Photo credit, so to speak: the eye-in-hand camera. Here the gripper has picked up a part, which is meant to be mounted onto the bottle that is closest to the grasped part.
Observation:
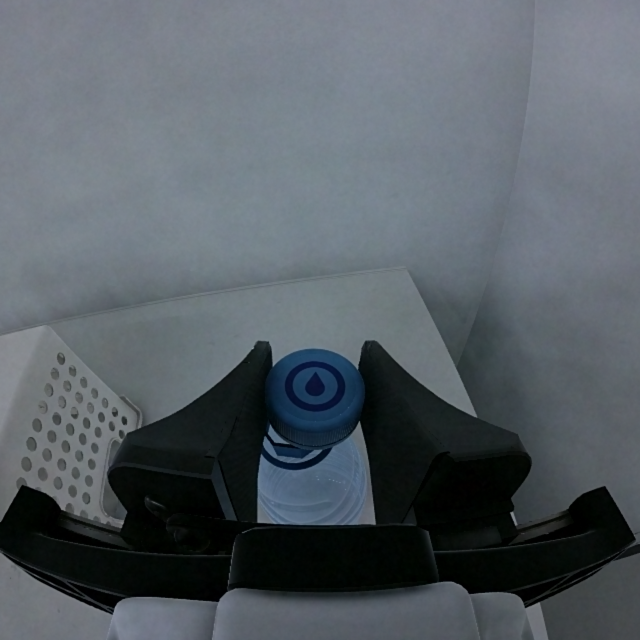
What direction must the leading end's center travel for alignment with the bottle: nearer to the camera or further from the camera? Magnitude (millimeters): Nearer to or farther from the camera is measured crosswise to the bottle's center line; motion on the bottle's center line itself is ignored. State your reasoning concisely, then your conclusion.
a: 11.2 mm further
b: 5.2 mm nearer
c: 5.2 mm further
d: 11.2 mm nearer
Leading end at x=313, y=407, bottle at x=291, y=418
Gap along the axis ≈ 13.5 mm
Pushed straight on, it lands at x=316, y=425
Its miss has a component of 12.2 px nearer to the camera
Scale that way ≈ 2.36 px/mm
Offset = 12.2 / 2.36 = 5.2 mm
Answer: c

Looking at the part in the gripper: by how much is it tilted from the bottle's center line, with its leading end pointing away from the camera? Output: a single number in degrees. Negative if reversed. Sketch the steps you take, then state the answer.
Leading end at x=313, y=407
10 mm back along its center line: x=314, y=391
If it were straight, that would be at x=311, y=391
The difference has a component of 0.8 px nearer to the camera
At about 2.72 px/mm, that's 0.8 / 2.72 = 0.3 mm
Its tail end leans asin(0.3 / 10) = 2° that way, so its leading end points further from the camera
Answer: 2

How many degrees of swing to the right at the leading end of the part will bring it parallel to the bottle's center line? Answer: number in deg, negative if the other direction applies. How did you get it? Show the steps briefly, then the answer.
Leading end at x=313, y=407
10 mm back along its center line: x=314, y=391
If it were straight, that would be at x=311, y=391
The difference has a component of 3.5 px to the right
At about 3.25 px/mm, that's 3.5 / 3.25 = 1.1 mm
Its tail end leans asin(1.1 / 10) = 6° that way, so its leading end points to the left
Answer: 6

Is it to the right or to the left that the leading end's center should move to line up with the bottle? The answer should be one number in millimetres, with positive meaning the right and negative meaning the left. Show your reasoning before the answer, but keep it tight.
Leading end at x=313, y=407, bottle at x=291, y=418
Gap along the axis ≈ 13.5 mm
Pushed straight on, it lands at x=316, y=425
Its miss has a component of 23.4 px to the right
Scale that way ≈ 2.71 px/mm
Offset = 23.4 / 2.71 = 8.6 mm
Answer: -8.6

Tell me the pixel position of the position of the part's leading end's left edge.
x=267, y=414

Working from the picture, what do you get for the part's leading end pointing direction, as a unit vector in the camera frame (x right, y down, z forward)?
[-0.04, 0.70, 0.71]
